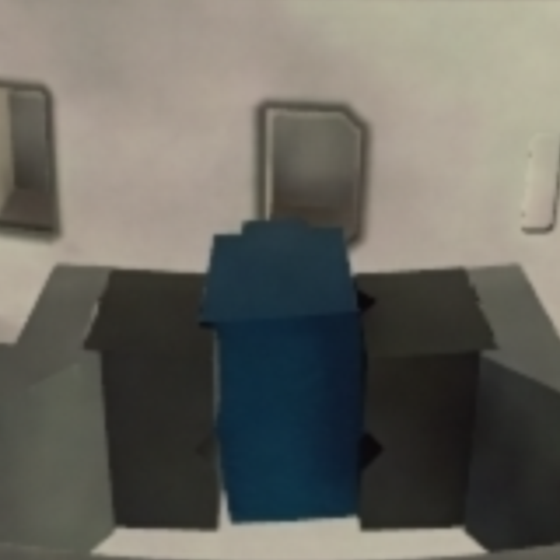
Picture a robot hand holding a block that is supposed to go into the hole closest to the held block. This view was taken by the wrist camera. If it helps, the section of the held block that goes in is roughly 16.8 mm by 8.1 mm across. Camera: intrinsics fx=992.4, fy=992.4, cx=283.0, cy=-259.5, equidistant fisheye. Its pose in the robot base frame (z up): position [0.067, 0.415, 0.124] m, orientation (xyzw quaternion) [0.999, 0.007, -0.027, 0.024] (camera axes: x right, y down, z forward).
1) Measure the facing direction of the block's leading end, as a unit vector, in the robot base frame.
[-0.06, -0.13, -0.99]
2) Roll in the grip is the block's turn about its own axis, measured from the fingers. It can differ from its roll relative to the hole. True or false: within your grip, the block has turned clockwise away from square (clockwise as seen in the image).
False
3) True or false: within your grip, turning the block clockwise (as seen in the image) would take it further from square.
False
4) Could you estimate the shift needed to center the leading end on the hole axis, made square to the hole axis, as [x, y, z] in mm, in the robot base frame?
[1.8, 1.0, 0.0]
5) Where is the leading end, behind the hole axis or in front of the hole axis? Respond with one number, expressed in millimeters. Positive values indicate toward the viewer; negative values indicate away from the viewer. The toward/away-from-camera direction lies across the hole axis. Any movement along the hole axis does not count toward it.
-1.1
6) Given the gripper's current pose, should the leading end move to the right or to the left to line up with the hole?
Right
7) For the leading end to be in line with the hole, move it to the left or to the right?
Right
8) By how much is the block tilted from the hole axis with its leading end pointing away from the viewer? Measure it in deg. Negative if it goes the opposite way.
+8
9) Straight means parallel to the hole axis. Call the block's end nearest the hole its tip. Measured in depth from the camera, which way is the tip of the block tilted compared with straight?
Away from the camera
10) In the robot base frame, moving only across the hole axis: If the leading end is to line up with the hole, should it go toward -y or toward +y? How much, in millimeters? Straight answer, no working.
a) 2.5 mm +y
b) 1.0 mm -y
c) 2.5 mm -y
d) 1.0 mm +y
d
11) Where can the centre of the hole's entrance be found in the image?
(312, 184)
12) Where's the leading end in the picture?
(288, 289)
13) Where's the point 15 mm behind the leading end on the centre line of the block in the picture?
(290, 362)
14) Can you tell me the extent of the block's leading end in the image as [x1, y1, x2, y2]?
[243, 217, 331, 358]
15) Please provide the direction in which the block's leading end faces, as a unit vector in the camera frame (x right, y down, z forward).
[-0.01, 0.09, 1.00]
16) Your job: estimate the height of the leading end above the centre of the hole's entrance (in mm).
21.8 mm
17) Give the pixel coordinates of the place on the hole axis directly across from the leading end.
(307, 282)
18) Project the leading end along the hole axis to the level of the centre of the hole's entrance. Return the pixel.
(297, 191)
